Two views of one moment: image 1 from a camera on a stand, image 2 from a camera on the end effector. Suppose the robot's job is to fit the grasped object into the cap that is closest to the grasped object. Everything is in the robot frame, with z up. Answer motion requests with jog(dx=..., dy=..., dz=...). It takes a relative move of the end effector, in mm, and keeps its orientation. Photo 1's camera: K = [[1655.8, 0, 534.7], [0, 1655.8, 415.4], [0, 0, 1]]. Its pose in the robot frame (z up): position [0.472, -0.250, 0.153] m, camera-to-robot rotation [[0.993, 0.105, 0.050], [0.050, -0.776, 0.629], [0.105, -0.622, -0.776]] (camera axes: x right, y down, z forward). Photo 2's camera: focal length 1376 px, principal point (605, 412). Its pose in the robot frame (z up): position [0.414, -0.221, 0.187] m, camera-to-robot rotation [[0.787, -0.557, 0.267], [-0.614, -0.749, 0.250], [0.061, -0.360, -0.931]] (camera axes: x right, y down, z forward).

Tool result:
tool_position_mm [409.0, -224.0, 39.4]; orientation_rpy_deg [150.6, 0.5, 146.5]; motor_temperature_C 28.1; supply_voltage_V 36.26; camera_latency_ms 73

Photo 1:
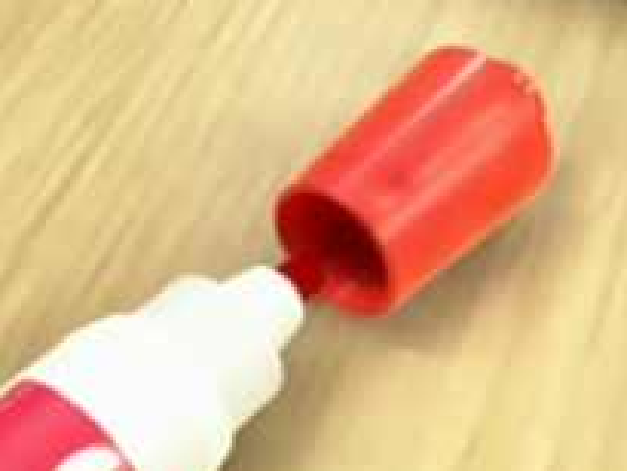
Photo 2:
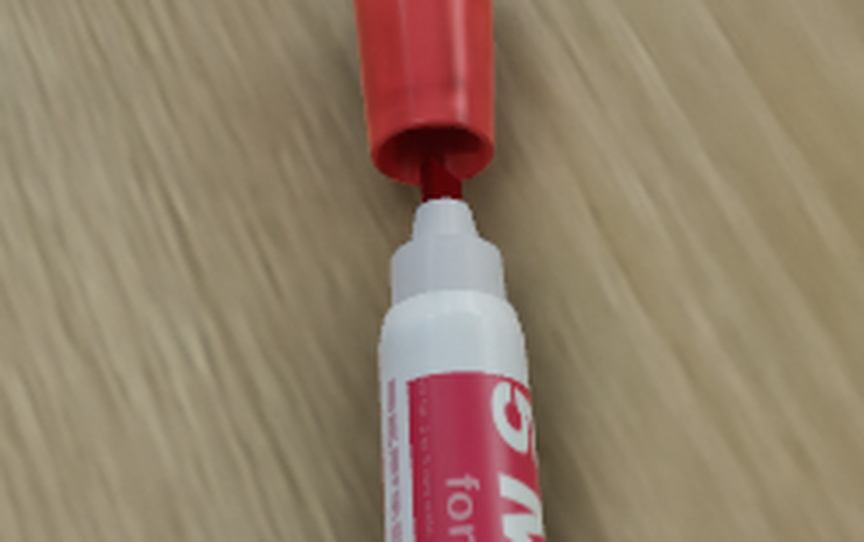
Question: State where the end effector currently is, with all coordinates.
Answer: [409.0, -224.0, 39.4]

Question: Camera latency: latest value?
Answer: 73 ms

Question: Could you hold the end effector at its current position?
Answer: jog(dx=0.0, dy=0.0, dz=0.0)
